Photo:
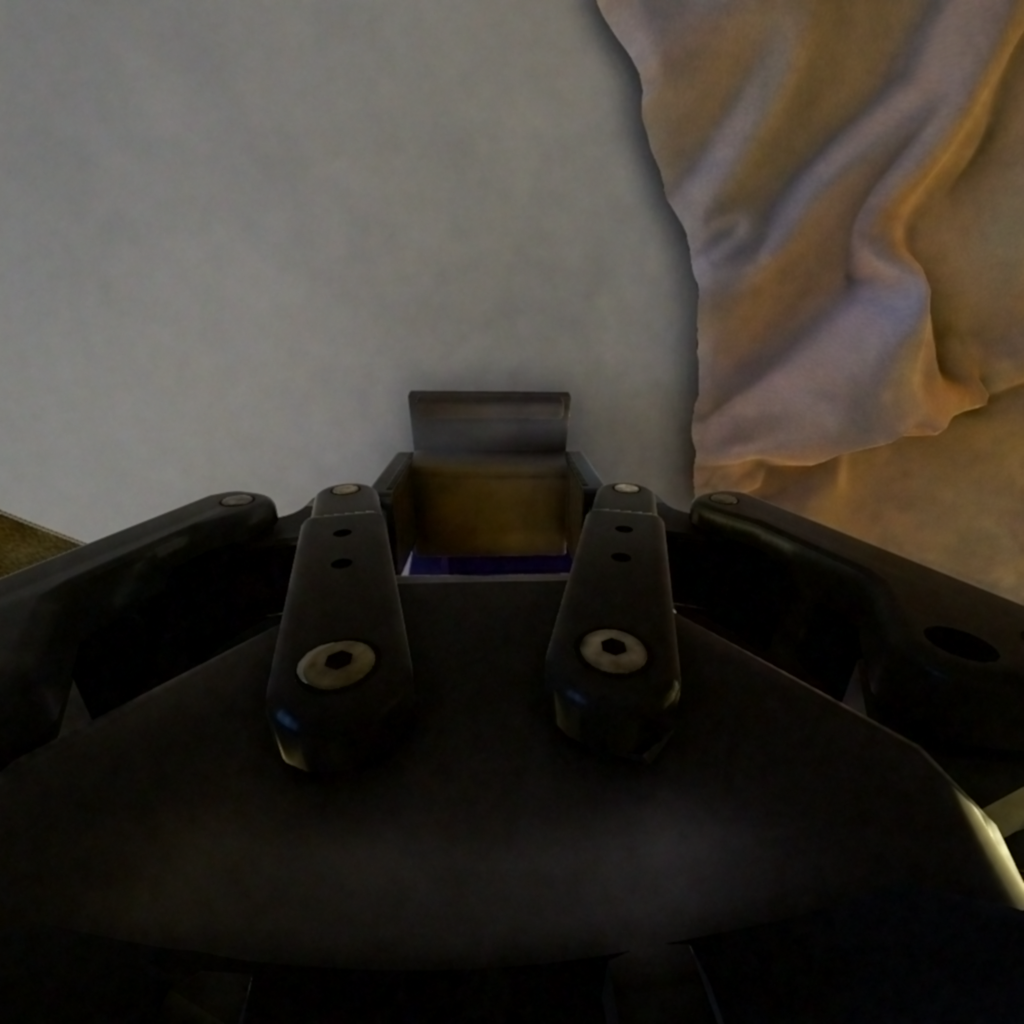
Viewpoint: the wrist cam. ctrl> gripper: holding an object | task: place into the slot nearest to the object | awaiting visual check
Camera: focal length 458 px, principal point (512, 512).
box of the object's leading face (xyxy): [415, 517, 565, 559]

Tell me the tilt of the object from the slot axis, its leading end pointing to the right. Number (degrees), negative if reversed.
-1

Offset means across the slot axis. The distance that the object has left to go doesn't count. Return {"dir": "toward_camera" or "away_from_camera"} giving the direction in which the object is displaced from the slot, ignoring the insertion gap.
{"dir": "away_from_camera"}

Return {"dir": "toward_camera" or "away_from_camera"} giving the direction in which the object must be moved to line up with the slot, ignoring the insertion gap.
{"dir": "toward_camera"}
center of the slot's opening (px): (514, 548)
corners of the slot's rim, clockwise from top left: (444, 527), (579, 524), (591, 571), (440, 575)
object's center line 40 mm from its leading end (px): (490, 413)
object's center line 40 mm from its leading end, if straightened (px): (489, 420)
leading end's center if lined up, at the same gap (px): (514, 540)
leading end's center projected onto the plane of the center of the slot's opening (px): (490, 544)
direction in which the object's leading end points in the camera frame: [-0.03, 0.81, 0.58]

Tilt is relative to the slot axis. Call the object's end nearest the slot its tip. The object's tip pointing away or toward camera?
toward

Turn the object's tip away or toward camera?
away
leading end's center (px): (490, 536)
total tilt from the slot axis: 5 degrees
